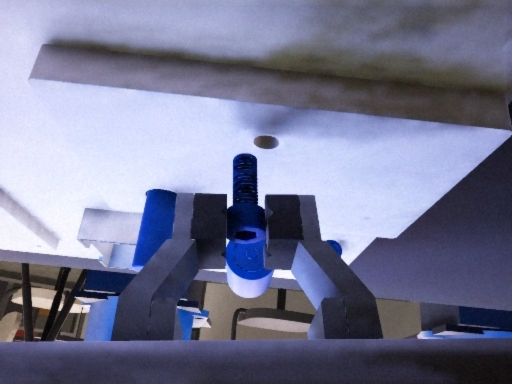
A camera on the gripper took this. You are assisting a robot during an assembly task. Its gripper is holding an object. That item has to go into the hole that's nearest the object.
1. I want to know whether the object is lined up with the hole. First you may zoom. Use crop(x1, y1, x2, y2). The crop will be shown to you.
crop(140, 120, 290, 270)
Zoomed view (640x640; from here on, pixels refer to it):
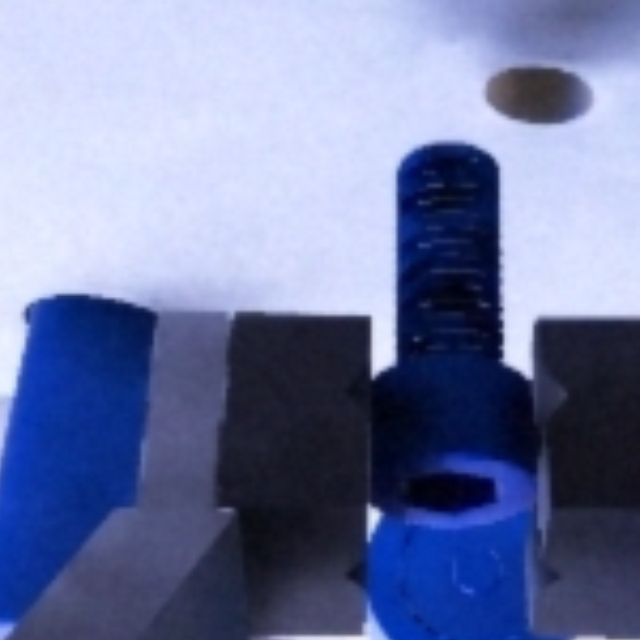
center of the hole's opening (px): (539, 97)
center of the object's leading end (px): (447, 167)
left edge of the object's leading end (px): (395, 166)
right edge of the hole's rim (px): (593, 102)
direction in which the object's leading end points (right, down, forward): [-0.02, -0.86, 0.52]

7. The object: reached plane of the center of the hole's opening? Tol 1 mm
no
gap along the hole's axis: 9.2 mm
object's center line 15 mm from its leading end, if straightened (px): (427, 343)
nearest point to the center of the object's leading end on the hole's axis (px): (530, 196)
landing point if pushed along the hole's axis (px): (459, 67)

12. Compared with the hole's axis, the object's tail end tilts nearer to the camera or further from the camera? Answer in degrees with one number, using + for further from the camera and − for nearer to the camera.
-7

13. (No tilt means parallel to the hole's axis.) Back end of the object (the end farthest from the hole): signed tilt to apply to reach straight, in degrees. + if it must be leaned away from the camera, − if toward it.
7°

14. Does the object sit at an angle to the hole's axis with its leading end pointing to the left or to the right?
left

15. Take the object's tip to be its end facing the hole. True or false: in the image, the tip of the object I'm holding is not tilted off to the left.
False

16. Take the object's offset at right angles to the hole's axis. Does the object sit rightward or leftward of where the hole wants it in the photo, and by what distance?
Leftward, 6.7 mm

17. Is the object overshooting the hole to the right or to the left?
left

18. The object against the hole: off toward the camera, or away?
toward the camera
